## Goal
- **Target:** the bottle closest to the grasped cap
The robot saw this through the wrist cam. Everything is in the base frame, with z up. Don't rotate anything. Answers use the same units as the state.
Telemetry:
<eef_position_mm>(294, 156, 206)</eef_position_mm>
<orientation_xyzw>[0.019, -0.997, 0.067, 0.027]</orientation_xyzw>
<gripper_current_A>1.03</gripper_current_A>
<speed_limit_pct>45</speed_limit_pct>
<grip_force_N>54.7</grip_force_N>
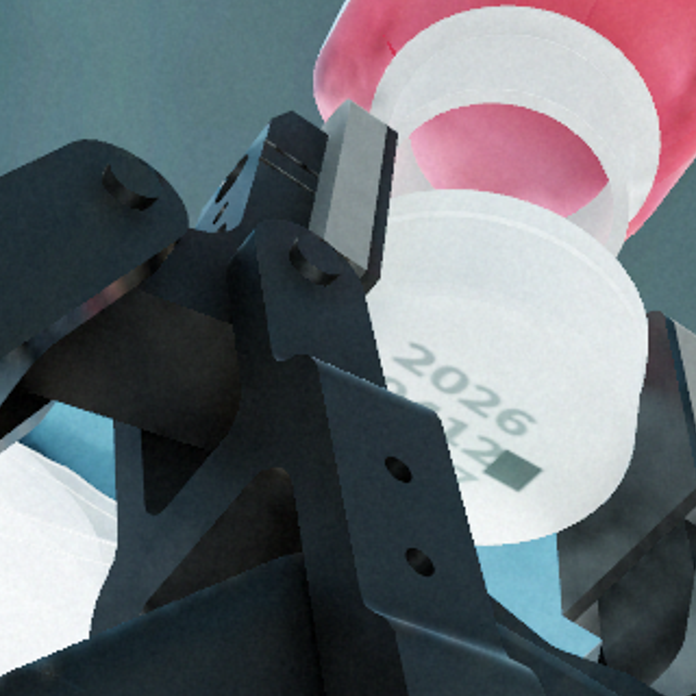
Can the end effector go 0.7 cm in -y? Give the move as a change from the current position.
(0, -7, 0)

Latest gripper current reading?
1.03 A
